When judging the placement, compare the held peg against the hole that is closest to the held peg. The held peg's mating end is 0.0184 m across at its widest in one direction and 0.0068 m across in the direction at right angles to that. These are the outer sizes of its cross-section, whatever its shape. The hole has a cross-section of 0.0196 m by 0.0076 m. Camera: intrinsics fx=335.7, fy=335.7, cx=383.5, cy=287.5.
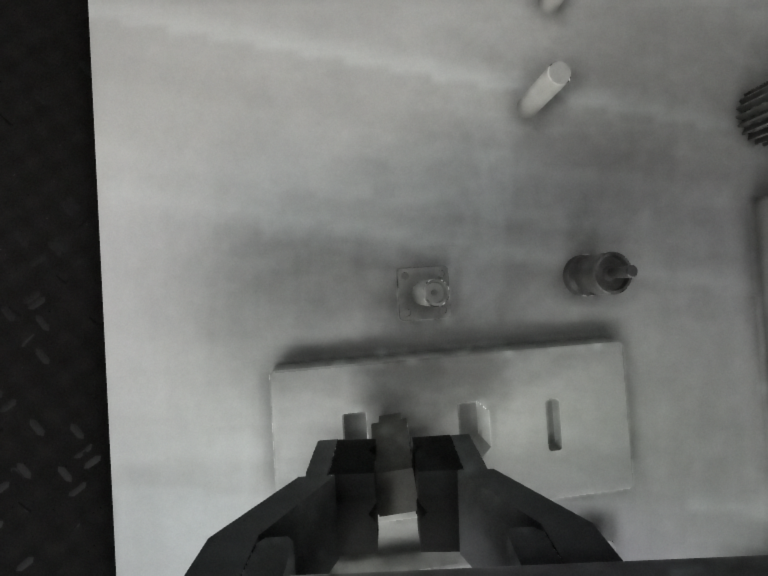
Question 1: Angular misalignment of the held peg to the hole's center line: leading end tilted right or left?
Right

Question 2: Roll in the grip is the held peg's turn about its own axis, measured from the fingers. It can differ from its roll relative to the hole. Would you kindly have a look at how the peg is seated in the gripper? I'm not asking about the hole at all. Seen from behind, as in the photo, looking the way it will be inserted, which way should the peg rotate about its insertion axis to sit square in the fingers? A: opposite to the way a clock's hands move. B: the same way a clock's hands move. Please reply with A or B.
B

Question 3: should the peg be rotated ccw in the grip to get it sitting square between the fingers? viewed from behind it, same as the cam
no

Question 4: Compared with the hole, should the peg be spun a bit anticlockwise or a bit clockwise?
clockwise

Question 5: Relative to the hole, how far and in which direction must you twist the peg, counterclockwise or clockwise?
Twist it 6° clockwise.

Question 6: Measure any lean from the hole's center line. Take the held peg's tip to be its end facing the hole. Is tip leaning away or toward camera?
away
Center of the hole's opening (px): (356, 445)
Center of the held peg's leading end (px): (394, 444)
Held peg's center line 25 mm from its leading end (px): (396, 490)
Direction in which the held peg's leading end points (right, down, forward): [0.02, 0.04, 1.00]
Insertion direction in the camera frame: [-0.11, 0.02, 0.99]
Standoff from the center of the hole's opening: 1.9 mm
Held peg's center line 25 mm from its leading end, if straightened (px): (409, 491)
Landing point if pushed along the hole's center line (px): (394, 441)
